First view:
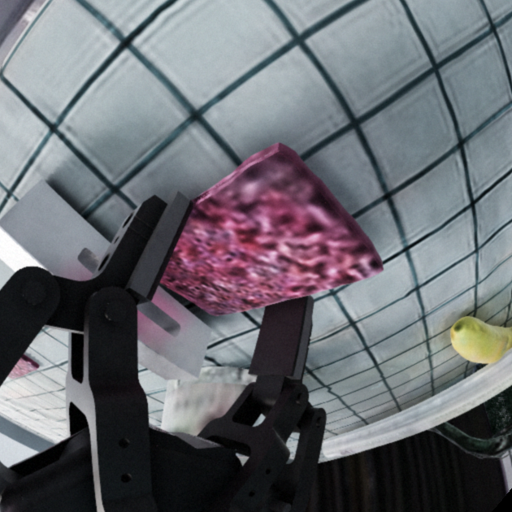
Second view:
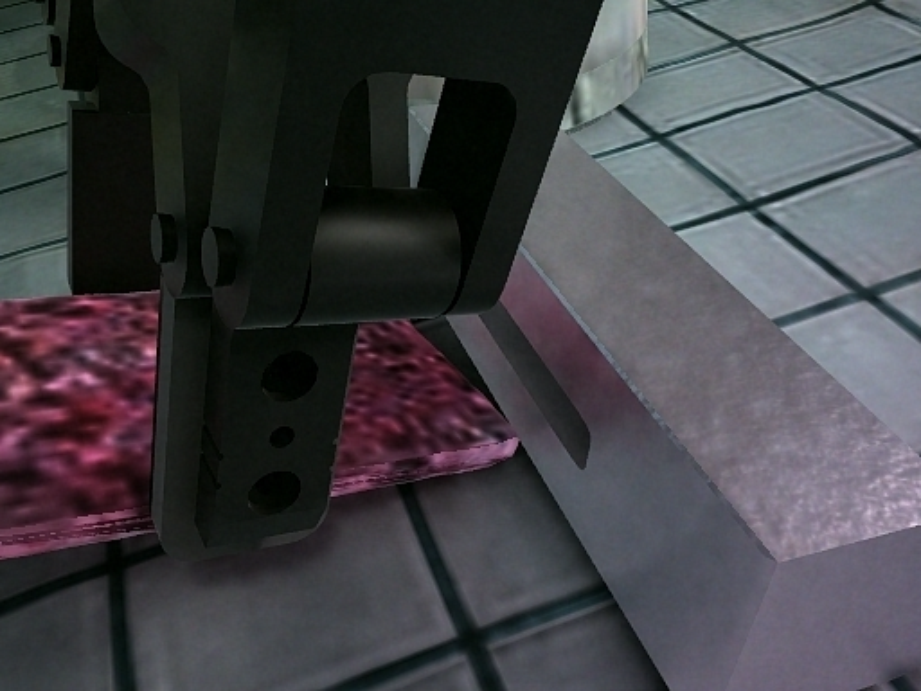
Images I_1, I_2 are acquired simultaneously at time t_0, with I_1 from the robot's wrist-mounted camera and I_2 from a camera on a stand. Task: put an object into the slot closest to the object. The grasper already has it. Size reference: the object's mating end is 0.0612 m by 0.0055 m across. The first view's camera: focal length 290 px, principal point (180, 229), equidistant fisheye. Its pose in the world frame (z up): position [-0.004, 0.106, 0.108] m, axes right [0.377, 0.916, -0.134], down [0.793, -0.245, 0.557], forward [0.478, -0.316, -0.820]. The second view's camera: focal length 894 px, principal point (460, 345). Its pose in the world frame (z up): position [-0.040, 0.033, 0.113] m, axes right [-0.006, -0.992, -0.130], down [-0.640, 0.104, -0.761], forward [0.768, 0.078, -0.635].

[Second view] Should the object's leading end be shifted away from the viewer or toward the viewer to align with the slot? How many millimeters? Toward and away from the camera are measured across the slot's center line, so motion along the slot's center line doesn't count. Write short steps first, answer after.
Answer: The second view: leading end at (439, 355), slot at (501, 326)
The first view: leading end at (172, 287), slot at (133, 296)
Let g be the gap along the axis, d the offset away from the second view's camera, and s the offset downward in the second view
s ≈ 3.2 mm
In the second view it looks 12.2 mm out along the axis: 0.93 g + 0.36 d = 12.2
In the first view it looks 19.9 mm out along the axis: 0.61 g + 0.77 d + 0.2 s = 19.9
Solving: g = 5.0 mm, d = 21.1 mm
Final answer: Toward, 21.1 mm
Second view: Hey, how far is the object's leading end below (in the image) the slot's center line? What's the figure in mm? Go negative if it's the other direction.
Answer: 3.2
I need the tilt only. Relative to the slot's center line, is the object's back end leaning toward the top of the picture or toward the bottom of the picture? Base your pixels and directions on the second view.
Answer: Up
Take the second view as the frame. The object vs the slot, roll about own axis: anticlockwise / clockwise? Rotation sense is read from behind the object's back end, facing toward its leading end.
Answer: Anticlockwise
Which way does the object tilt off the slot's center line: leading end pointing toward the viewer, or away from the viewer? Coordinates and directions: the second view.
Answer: Away
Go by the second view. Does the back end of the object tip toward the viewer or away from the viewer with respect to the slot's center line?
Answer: Toward
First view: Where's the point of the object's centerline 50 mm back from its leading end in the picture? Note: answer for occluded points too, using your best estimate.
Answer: (243, 260)
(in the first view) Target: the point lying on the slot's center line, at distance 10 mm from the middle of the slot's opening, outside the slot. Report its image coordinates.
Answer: (146, 292)
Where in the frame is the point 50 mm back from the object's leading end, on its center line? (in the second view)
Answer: (161, 387)
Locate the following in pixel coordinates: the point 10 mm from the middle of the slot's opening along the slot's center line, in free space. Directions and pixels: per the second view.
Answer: (444, 335)
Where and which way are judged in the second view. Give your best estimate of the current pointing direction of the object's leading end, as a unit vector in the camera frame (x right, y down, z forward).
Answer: [0.87, -0.10, 0.49]
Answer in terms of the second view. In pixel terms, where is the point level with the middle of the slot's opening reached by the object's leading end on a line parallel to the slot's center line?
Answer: (463, 351)
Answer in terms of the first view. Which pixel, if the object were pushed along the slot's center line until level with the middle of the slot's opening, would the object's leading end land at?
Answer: (165, 289)
